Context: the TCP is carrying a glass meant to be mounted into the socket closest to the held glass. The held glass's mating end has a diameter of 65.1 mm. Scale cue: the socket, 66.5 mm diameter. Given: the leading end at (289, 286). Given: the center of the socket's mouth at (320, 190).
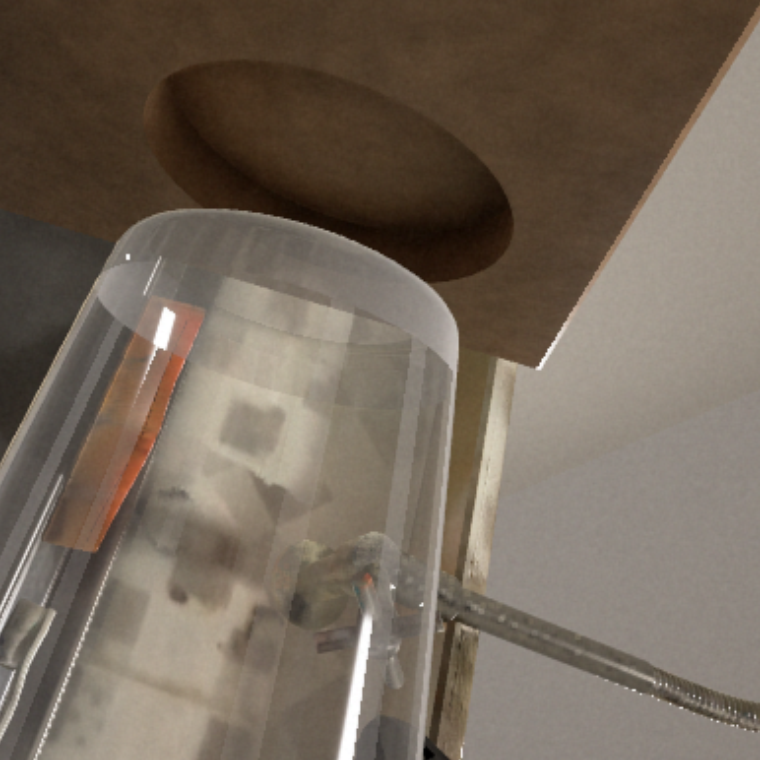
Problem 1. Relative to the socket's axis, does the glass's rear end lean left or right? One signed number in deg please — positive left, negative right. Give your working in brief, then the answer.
Leading end at (289, 286)
50 mm back along its center line: (207, 564)
If it were straight, that would be at (184, 556)
The difference has a component of 24.2 px right
At about 6.19 px/mm, that's 24.2 / 6.19 = 3.9 mm
Its rear end leans asin(3.9 / 50) = 4° that way, so its leading end points left
Final answer: -4
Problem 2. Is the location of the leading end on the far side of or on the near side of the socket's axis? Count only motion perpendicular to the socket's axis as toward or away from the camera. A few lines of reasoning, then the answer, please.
Leading end at (289, 286), socket at (320, 190)
Gap along the axis ≈ 14.4 mm
Pushed straight in, it lands at (314, 219)
Its miss has a component of 29.2 px to the far side
Scale that way ≈ 2.46 px/mm
Offset = 29.2 / 2.46 = 11.9 mm
Final answer: Far side
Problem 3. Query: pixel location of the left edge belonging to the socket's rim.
(143, 122)
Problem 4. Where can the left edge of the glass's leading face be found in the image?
(130, 238)
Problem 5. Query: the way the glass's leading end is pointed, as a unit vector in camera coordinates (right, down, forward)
[0.27, -0.90, 0.34]
